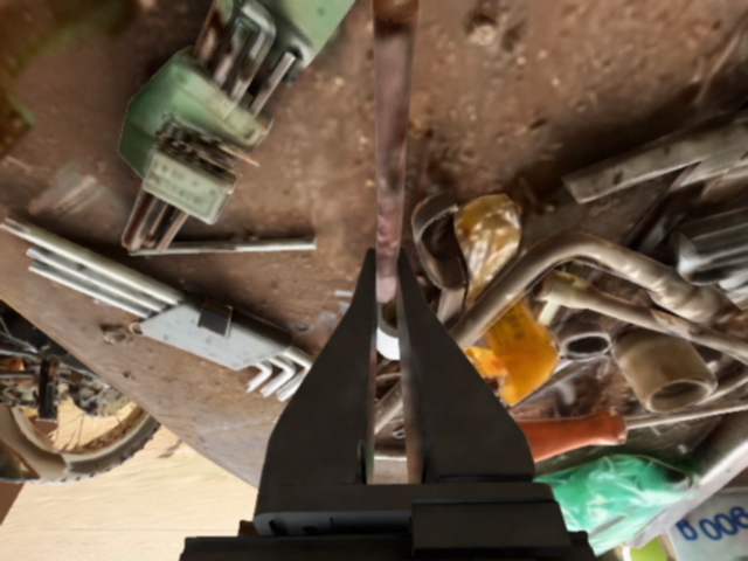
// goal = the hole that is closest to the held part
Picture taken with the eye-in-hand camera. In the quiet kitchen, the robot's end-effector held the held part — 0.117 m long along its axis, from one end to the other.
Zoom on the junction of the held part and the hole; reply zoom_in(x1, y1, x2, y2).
zoom_in(310, 240, 430, 360)
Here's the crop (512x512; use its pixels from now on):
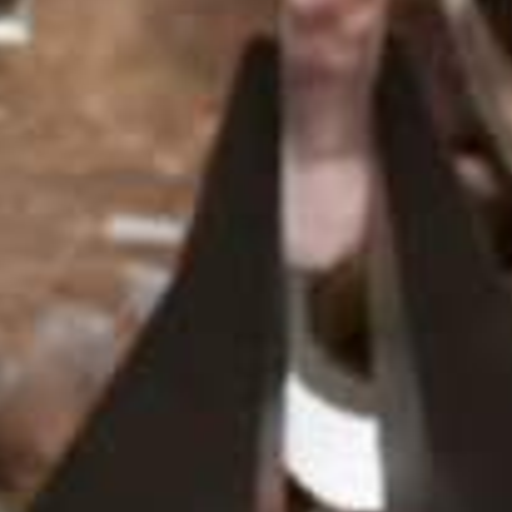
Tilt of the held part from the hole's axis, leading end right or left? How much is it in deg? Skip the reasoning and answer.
0 deg
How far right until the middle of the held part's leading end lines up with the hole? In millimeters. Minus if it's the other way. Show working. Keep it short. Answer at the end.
Leading end at (321,240), hole at (386,307)
Gap along the axis ≈ 4.8 mm
Pushed straight in, it lands at (320,256)
Its miss has a component of 70.7 px left
Scale that way ≈ 10.32 px/mm
Offset = 70.7 / 10.32 = 6.9 mm
Answer: +6.9
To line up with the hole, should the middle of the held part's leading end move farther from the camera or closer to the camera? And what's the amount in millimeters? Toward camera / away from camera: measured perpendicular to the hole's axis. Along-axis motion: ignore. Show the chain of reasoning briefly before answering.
Leading end at (321,240), hole at (386,307)
Gap along the axis ≈ 4.8 mm
Pushed straight in, it lands at (320,256)
Its miss has a component of 43.9 px farther from the camera
Scale that way ≈ 9.84 px/mm
Offset = 43.9 / 9.84 = 4.5 mm
Answer: Closer, 4.5 mm
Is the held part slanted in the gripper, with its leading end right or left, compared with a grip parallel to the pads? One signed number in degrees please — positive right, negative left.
0
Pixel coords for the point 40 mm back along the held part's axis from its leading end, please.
(328,33)
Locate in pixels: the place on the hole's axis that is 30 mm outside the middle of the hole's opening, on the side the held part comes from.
(403,200)
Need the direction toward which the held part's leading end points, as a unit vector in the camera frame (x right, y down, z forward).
[0.01, 0.42, 0.91]
